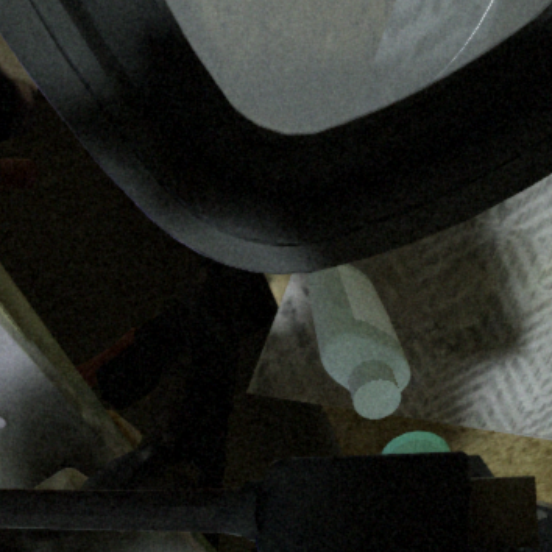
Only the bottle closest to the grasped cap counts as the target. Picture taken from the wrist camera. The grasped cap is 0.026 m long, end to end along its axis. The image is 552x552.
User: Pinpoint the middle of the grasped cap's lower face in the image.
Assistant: [414, 458]

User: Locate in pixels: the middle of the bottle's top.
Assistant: [377, 399]

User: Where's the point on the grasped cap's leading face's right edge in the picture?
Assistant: [449, 448]

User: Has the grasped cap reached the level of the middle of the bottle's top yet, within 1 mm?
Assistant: No

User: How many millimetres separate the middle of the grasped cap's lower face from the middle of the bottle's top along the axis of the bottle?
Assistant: 32.3 mm

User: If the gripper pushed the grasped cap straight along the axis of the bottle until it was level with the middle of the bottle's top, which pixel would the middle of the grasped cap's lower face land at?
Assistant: [394, 399]
